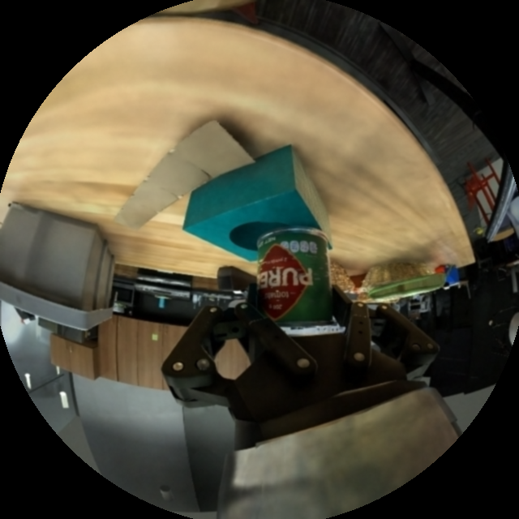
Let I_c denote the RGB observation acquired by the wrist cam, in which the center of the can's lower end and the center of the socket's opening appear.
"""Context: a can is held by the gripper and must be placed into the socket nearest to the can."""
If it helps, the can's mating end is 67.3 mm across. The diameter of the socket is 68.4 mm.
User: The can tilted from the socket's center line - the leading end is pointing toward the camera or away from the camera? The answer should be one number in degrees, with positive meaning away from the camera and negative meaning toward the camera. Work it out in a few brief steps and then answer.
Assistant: If it were straight, the can would be seen about 67° from end-on
It's seen about 66° from end-on
Its rear end leans 67 - 66 = 1° toward the camera, so its leading end points away from the camera
Answer: 1
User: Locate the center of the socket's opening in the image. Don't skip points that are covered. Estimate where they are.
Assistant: (265, 239)
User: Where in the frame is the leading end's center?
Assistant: (292, 242)
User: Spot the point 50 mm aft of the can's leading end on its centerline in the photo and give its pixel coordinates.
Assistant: (294, 296)
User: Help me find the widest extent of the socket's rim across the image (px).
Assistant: 73 px
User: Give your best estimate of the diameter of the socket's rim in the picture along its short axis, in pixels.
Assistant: 30 px
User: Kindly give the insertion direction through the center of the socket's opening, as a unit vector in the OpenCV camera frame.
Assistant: [0.03, -0.95, 0.30]
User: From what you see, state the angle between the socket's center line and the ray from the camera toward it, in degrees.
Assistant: 66°
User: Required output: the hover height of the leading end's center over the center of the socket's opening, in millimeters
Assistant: 2.1 mm
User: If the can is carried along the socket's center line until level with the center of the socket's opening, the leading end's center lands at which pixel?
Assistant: (292, 240)
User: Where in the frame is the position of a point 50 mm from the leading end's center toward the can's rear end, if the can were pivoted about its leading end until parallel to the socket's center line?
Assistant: (293, 296)
